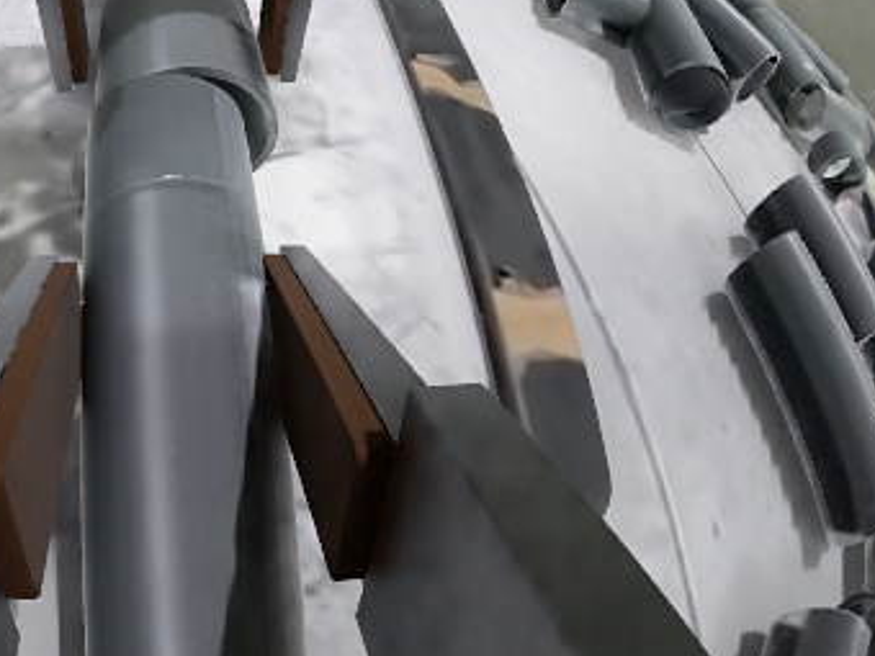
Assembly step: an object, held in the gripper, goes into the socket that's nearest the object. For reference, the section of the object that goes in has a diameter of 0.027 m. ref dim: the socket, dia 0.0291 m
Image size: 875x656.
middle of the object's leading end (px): (165, 131)
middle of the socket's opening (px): (186, 137)
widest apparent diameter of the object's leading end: 155 px
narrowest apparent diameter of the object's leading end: 107 px
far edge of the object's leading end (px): (171, 180)
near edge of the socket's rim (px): (182, 74)
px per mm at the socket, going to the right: 5.6
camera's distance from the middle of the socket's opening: 10.7 cm
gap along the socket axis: 1 mm
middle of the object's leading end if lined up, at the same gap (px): (187, 142)
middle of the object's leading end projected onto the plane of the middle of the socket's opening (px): (165, 126)

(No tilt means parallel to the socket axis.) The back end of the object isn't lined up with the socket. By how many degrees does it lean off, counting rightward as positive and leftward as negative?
-2°

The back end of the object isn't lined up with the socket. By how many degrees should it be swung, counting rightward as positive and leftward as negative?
+2°

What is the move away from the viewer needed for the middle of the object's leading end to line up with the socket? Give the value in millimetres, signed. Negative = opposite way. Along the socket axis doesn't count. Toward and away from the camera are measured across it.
3

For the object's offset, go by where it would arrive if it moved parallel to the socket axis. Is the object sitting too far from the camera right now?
No

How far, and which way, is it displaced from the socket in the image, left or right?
4 mm left

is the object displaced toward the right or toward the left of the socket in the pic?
toward the left
